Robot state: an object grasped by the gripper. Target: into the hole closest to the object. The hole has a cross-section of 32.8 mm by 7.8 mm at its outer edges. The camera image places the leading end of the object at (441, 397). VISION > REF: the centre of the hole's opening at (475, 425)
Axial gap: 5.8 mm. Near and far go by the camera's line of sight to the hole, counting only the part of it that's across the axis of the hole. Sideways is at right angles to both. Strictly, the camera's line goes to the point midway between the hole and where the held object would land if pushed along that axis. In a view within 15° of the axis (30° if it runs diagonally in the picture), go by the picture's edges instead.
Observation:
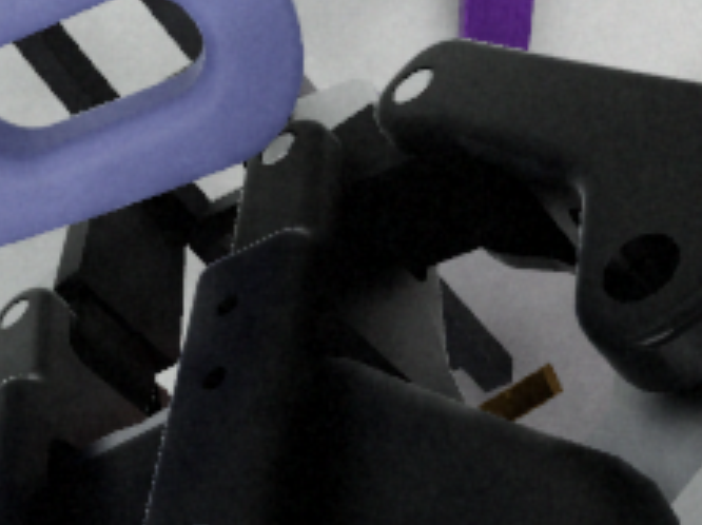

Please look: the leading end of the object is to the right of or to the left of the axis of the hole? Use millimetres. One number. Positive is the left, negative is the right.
0.3
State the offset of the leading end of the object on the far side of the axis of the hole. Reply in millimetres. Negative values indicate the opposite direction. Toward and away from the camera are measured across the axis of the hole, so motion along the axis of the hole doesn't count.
6.9
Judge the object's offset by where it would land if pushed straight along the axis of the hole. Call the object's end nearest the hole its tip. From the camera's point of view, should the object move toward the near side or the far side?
Toward the near side.
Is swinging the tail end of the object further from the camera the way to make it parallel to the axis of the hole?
No
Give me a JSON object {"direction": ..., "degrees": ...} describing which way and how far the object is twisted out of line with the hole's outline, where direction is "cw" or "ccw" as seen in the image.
{"direction": "cw", "degrees": 16}
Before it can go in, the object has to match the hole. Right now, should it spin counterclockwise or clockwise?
counterclockwise
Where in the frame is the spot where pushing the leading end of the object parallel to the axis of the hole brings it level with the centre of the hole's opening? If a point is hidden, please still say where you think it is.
(457, 410)
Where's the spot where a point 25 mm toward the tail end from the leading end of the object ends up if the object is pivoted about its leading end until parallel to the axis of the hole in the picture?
(370, 330)
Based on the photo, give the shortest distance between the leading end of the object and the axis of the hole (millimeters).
6.9
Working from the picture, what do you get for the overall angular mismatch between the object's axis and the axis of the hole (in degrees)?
6
